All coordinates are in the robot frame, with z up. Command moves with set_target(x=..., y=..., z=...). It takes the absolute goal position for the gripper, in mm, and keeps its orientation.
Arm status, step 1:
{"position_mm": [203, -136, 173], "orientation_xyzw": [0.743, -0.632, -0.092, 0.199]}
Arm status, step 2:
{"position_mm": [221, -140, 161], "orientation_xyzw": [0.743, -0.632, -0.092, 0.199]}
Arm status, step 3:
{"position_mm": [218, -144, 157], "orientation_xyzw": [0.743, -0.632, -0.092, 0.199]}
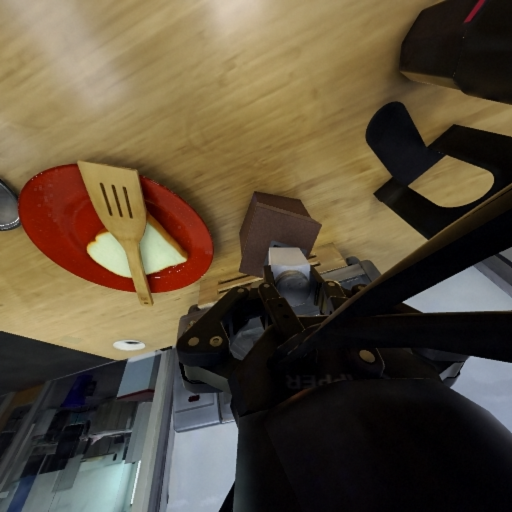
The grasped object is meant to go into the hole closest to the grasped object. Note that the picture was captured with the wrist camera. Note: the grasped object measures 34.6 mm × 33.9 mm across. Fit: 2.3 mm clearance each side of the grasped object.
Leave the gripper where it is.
set_target(x=218, y=-144, z=157)
